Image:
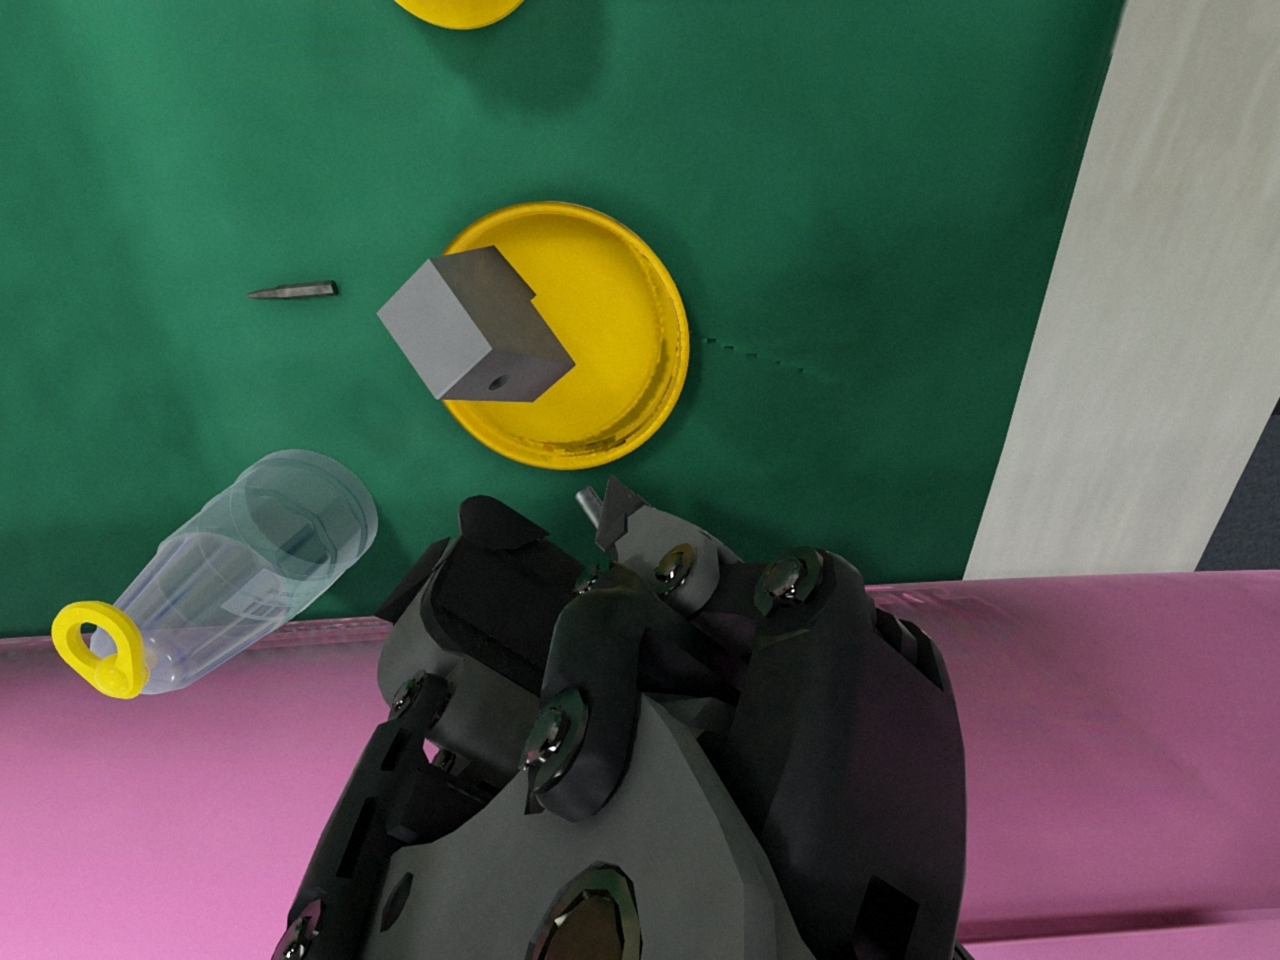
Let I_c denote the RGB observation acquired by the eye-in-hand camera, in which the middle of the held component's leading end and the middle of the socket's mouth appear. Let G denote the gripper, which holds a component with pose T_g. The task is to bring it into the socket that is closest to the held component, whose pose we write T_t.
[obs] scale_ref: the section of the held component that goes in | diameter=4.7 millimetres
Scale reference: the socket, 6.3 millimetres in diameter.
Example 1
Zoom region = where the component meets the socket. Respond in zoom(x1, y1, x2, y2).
zoom(420, 330, 620, 530)
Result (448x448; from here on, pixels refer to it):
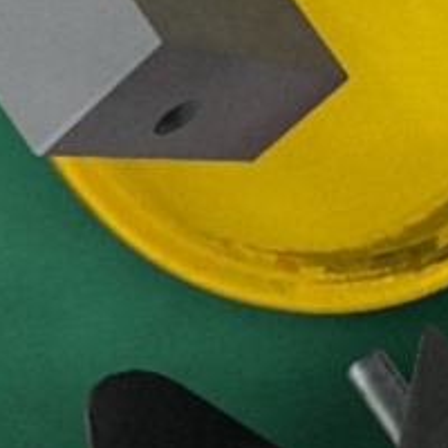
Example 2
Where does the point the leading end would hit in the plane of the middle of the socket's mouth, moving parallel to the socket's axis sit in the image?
(189, 114)
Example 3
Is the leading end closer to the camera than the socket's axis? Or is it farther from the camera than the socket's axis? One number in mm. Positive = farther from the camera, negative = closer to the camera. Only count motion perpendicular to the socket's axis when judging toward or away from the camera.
1.2
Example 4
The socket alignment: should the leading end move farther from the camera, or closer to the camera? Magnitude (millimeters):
Closer, 1.2 mm
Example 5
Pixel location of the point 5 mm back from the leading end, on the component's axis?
(389, 398)
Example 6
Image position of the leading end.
(363, 360)
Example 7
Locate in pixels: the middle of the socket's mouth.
(178, 117)
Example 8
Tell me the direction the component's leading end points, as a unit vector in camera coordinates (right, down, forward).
[-0.58, -0.81, 0.06]
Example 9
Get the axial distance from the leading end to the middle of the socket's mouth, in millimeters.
33.0 mm
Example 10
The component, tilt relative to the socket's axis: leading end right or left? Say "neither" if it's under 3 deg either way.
neither
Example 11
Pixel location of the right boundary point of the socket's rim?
(203, 100)
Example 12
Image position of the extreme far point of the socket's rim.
(184, 125)
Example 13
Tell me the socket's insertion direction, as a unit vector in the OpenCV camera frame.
[-0.58, -0.81, 0.07]
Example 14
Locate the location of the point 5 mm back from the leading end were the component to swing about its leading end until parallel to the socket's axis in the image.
(389, 398)
